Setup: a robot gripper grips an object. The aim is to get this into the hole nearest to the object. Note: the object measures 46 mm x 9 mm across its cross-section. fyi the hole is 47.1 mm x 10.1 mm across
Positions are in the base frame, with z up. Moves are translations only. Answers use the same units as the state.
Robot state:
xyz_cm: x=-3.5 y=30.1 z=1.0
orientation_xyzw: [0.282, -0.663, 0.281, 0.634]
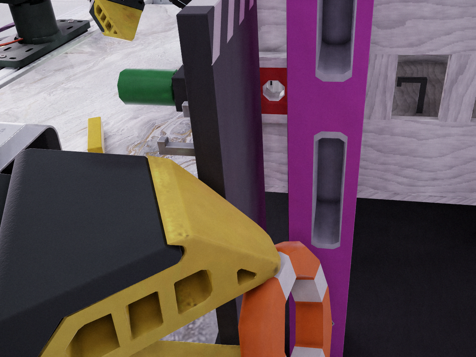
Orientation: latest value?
[0.282, -0.663, 0.281, 0.634]
